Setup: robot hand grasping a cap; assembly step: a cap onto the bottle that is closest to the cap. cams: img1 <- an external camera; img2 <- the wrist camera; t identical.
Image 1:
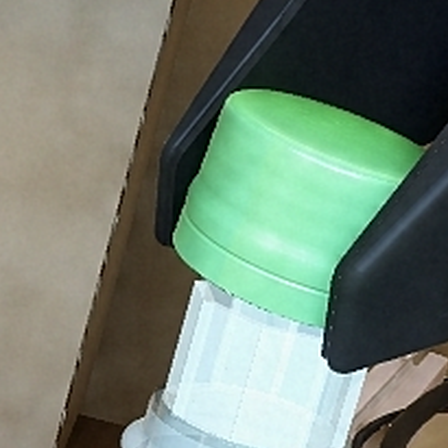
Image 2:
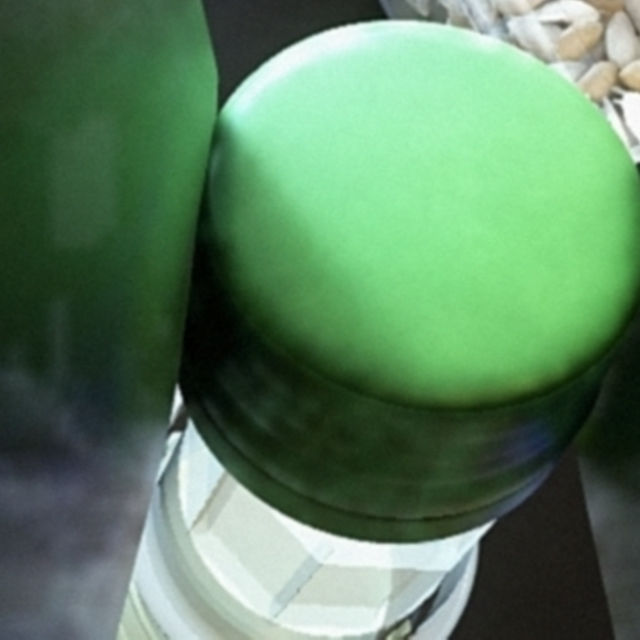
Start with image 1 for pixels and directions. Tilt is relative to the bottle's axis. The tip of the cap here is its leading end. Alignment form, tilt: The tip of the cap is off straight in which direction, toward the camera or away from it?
The tip is off straight by 5.8° away from the camera.
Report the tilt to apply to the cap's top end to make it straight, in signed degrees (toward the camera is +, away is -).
-5.8°
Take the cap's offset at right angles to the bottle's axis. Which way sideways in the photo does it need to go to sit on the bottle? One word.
right
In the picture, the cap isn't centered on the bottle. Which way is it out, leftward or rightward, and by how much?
Leftward, 0.7 mm
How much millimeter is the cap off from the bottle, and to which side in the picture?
0.7 mm to the left
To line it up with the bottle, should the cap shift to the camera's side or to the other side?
the other side
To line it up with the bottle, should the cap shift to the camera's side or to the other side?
the other side
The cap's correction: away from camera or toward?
Away from the camera.
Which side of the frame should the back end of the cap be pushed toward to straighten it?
Left
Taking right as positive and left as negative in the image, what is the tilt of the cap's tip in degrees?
-4.8°
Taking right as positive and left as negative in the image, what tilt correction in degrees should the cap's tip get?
4.8°
